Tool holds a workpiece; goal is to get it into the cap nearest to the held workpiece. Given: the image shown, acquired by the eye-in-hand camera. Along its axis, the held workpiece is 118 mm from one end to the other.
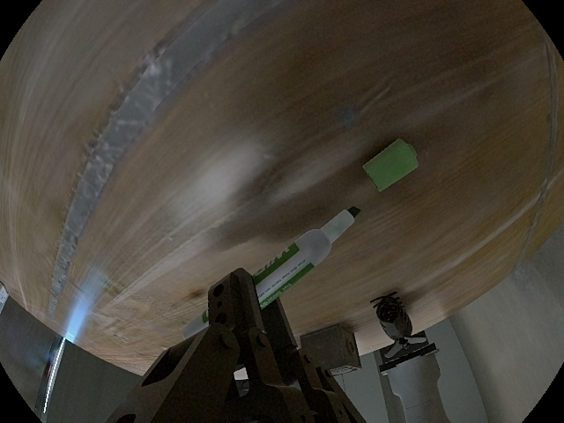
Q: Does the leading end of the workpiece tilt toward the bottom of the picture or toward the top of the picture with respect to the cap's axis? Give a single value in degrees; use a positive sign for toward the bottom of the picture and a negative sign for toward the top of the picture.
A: -7.5
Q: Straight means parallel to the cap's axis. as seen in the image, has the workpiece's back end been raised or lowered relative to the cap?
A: it's been lowered.
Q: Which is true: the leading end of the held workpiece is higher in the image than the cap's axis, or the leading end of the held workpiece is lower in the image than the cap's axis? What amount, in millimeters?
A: lower, 9 mm
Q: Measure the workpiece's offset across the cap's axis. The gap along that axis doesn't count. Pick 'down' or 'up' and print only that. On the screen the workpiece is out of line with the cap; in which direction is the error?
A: down
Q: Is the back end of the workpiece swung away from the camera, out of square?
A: No
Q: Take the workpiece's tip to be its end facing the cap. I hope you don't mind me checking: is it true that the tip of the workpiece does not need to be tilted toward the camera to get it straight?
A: No
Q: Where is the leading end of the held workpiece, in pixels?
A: (359, 207)
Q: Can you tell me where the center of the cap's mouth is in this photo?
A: (371, 179)
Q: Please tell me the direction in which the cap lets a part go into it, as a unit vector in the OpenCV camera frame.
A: [0.76, -0.54, -0.36]
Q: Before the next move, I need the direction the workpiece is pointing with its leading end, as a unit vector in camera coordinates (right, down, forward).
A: [0.77, -0.64, 0.00]
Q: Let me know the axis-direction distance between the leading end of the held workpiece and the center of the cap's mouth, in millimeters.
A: 13 mm
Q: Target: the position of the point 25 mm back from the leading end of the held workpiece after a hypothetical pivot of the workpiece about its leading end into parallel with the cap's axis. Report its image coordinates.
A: (320, 233)
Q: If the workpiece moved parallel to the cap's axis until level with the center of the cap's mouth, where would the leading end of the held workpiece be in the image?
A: (380, 193)
